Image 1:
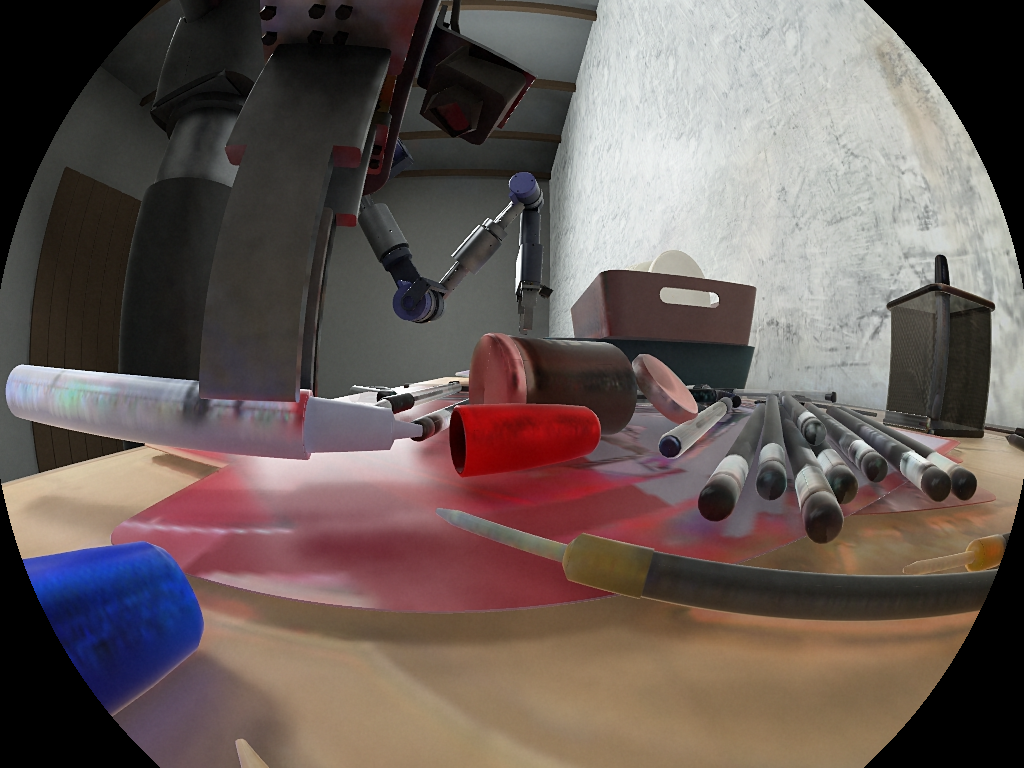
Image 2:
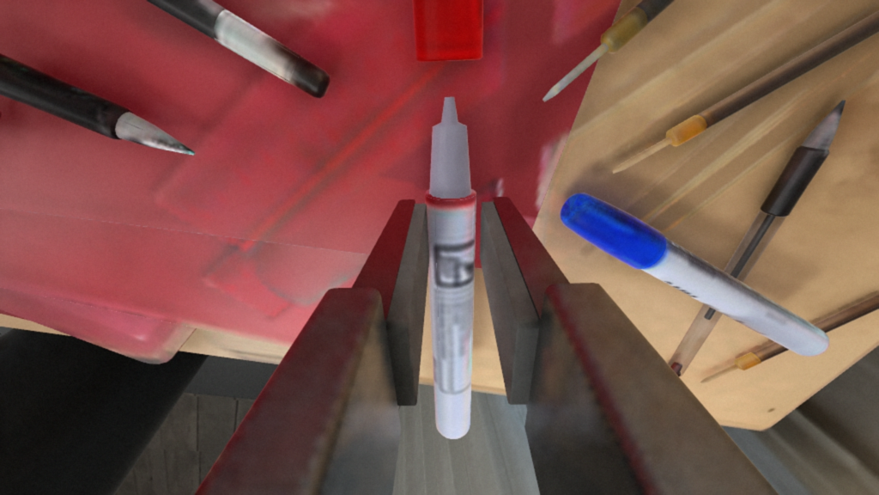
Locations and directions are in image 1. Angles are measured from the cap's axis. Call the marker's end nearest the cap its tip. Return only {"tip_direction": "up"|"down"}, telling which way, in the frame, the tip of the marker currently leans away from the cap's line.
{"tip_direction": "down"}
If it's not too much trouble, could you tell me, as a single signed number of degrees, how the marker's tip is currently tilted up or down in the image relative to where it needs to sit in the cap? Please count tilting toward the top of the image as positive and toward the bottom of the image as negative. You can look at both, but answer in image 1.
-5°
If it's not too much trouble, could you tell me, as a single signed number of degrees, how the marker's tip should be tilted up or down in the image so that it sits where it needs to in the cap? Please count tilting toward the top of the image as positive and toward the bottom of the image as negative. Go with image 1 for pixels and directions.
+5°
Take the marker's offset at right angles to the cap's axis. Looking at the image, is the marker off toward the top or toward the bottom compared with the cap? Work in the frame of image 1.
It's off toward the top of the image.
